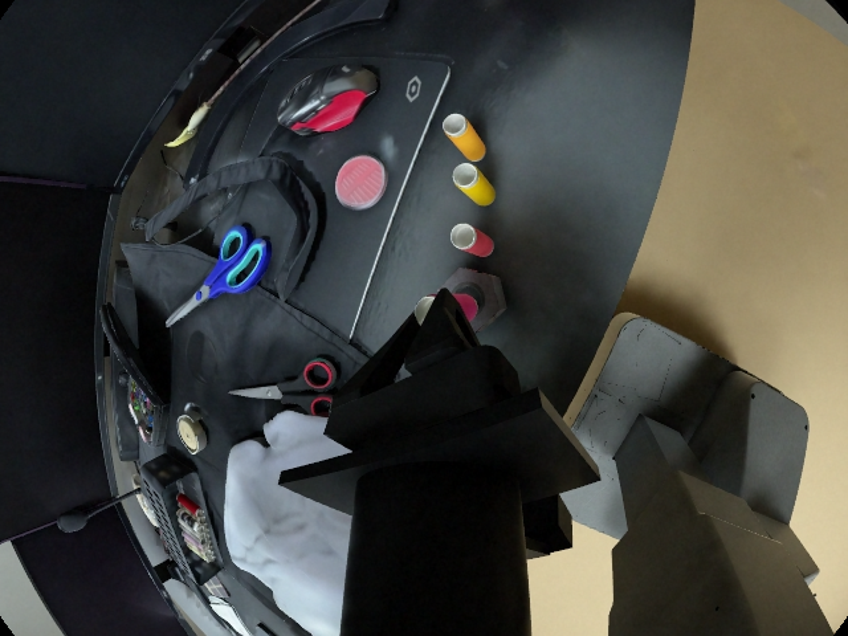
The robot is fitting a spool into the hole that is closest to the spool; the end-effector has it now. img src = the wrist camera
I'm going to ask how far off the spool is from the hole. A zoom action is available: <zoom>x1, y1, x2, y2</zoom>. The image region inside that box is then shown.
<zoom>380, 250, 520, 390</zoom>
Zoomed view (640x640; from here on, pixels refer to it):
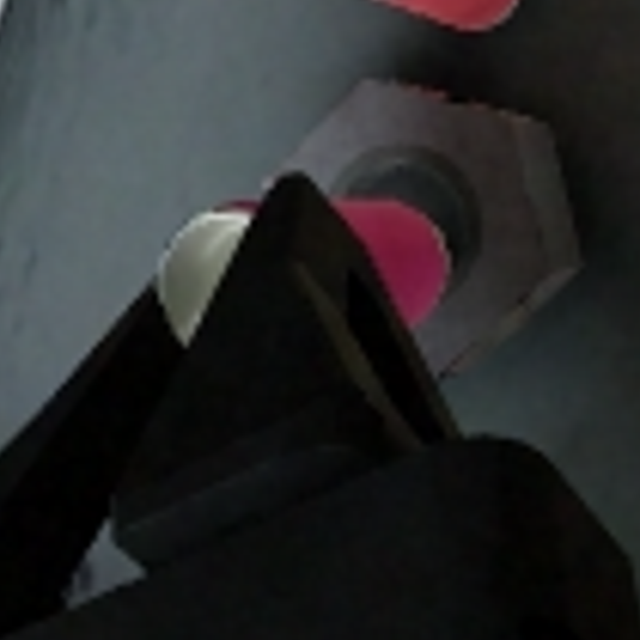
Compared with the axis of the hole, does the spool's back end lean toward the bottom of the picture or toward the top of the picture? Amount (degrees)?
Unclear from this view: probably between 35° up and 8° down. A closer look or another angle would help.
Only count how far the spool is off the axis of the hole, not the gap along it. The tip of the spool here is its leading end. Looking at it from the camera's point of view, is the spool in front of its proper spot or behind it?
front
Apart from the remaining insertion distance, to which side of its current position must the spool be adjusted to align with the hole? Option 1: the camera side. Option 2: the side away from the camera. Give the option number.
2
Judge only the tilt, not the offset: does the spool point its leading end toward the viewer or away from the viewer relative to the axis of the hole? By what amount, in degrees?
Hard to tell from this view: probably between 24° toward and 19° away. I'd look again from closer, or from another side.
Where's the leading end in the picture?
(391, 265)
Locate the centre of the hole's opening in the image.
(400, 227)
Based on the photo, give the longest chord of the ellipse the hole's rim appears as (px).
137
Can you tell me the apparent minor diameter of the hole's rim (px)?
130
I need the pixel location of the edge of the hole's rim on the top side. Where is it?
(392, 159)
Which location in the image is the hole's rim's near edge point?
(467, 219)
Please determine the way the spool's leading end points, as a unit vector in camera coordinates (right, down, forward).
[0.42, -0.07, 0.90]
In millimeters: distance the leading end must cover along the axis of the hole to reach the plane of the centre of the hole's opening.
Unclear at this size: roughly 7 to 34 mm. A closer look would settle it.
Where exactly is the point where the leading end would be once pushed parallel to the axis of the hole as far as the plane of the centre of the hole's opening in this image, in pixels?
(437, 257)
